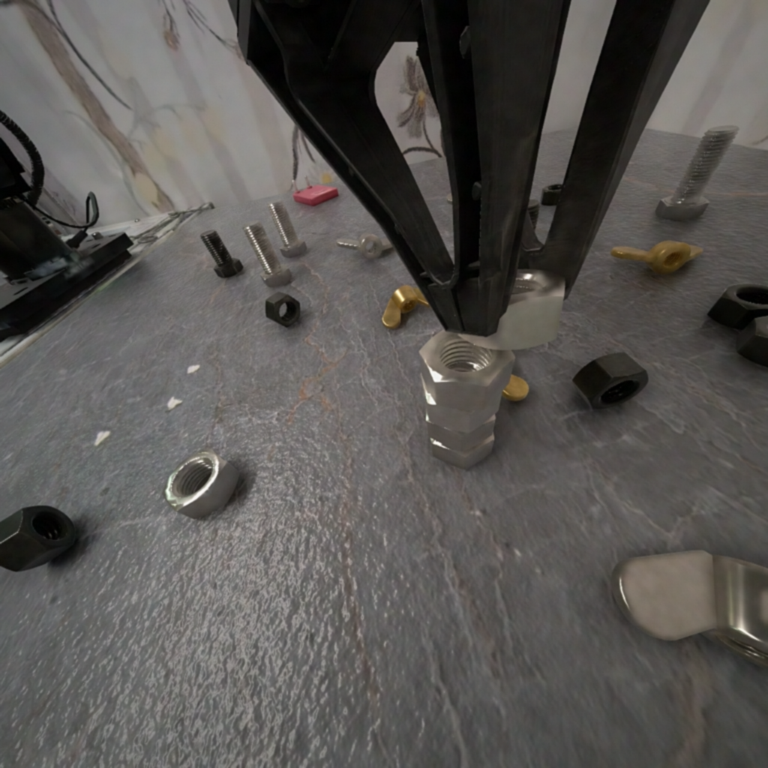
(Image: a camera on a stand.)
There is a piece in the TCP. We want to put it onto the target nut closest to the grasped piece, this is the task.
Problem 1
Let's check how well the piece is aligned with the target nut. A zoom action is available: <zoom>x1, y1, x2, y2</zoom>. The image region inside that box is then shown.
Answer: <zoom>380, 210, 690, 520</zoom>
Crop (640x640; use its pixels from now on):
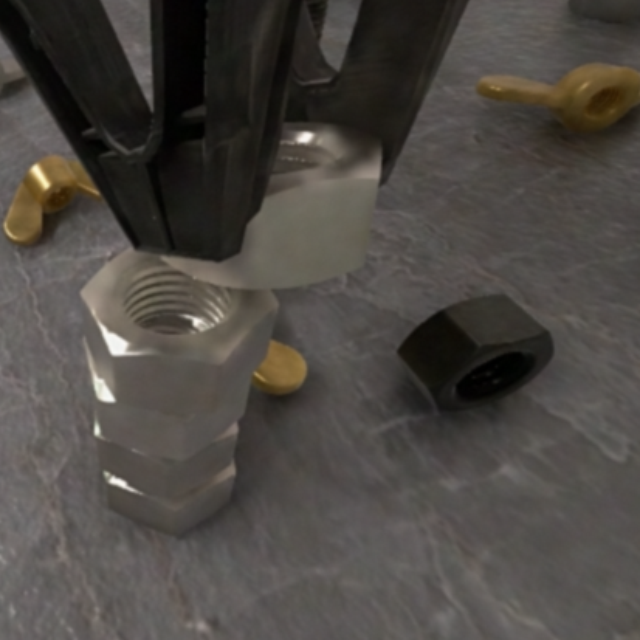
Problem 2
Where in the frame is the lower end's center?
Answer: [261, 248]
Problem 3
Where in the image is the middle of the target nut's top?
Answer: [175, 289]
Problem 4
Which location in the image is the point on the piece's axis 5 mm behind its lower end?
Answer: [263, 212]
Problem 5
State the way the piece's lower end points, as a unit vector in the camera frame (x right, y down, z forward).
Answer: [0.18, 0.81, 0.56]
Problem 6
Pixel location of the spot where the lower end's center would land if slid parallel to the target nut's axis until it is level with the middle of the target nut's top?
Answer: [257, 269]
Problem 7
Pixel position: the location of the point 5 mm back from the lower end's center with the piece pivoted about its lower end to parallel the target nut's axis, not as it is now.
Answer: [266, 216]
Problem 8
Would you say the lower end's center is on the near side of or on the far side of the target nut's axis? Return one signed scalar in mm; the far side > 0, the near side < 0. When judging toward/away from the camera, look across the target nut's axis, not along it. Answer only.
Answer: 5.3
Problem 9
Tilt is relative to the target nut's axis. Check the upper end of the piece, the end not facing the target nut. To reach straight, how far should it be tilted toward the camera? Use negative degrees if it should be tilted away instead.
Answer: 12°
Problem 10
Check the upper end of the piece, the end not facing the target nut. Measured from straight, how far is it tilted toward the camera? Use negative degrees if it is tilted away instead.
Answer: -12°
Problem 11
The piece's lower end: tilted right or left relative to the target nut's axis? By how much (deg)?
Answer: right, 5 deg
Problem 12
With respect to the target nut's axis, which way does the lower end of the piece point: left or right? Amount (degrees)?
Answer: right, 5 deg
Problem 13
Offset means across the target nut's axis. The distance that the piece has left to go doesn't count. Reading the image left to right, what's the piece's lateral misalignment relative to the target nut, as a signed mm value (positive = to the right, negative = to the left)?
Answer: +10.4 mm
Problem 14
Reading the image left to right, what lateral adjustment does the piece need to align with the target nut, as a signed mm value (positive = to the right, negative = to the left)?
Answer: -10.4 mm
